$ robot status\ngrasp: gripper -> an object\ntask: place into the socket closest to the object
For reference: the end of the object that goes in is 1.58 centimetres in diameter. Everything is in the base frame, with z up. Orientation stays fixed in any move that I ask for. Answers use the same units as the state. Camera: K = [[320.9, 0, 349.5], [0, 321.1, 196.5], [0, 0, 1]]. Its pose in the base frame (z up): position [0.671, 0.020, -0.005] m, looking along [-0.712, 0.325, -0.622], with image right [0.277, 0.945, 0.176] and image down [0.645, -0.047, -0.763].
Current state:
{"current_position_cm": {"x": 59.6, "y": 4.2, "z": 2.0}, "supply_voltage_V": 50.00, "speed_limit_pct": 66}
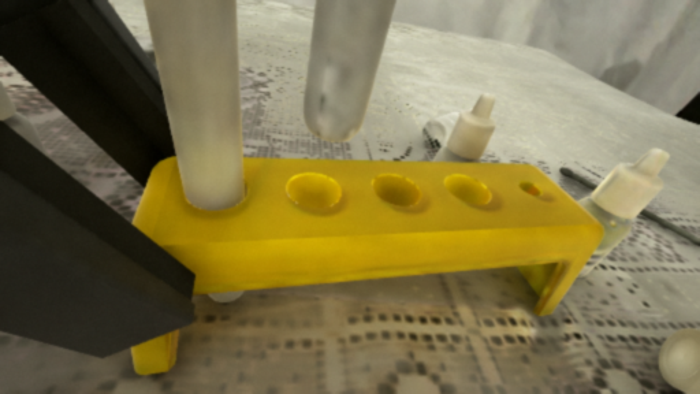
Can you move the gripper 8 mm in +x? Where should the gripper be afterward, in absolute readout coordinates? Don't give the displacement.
{"x": 60.4, "y": 4.2, "z": 2.0}
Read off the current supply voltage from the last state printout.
50.00 V
